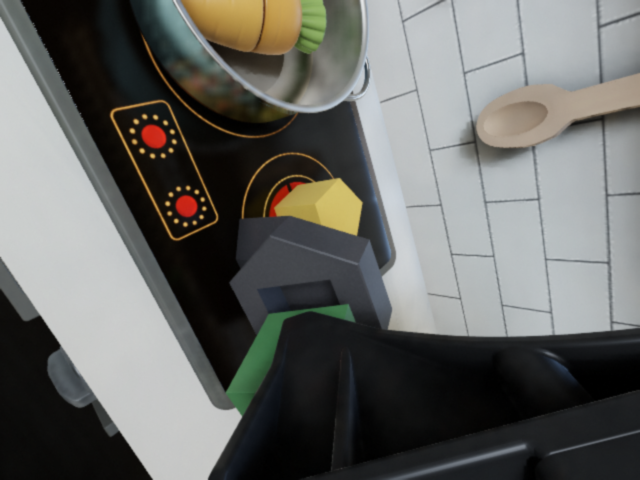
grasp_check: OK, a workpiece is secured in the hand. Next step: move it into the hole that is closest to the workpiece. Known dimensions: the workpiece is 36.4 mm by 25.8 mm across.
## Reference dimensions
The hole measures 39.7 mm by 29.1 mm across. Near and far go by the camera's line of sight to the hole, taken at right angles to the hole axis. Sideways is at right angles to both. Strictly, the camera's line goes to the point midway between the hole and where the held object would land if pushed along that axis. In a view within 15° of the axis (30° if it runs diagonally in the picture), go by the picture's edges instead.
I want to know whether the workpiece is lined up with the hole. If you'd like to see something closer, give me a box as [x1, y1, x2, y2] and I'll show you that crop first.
[220, 160, 450, 390]
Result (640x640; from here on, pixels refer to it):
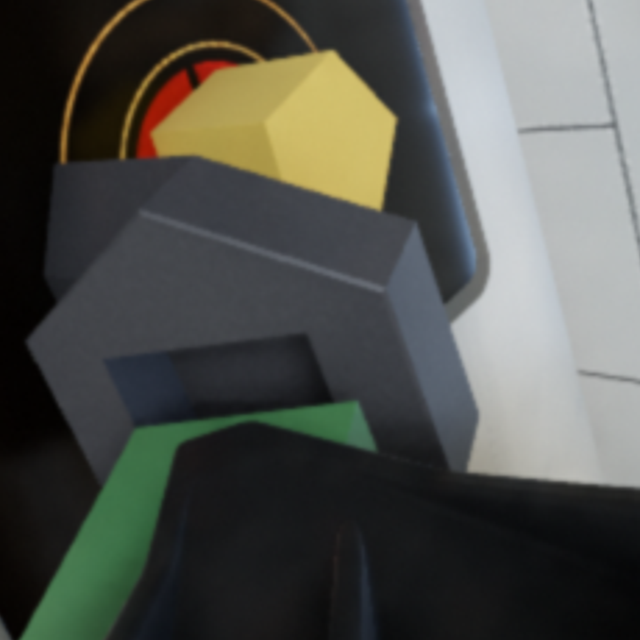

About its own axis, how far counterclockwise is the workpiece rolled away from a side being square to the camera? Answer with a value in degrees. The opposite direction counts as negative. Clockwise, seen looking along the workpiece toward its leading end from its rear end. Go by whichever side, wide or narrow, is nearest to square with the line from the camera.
35

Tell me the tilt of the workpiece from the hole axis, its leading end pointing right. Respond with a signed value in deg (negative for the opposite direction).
-5

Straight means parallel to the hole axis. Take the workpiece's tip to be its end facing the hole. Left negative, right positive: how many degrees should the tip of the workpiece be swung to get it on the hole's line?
5°

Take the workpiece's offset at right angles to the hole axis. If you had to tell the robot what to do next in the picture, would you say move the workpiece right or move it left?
I'd say move it left.

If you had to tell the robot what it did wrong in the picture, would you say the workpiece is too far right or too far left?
I'd say it's too far right.

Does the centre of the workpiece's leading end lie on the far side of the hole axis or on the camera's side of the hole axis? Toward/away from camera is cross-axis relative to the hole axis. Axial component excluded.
Camera's side

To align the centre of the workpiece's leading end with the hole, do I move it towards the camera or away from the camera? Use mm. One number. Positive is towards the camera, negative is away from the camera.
-7.2

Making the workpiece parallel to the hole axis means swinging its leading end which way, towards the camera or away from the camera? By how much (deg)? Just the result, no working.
0°

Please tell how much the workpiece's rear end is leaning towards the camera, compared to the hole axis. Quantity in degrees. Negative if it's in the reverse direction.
0

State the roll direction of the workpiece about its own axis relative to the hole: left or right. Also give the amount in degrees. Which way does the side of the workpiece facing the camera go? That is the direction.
1° right
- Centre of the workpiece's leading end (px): (272, 479)
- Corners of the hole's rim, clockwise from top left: (101, 359), (306, 332), (364, 479), (166, 489)
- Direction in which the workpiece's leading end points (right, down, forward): [0.25, -0.50, 0.83]
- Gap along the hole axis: 14.0 mm
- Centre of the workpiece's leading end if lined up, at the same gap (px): (197, 473)
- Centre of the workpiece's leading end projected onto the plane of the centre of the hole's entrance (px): (300, 421)
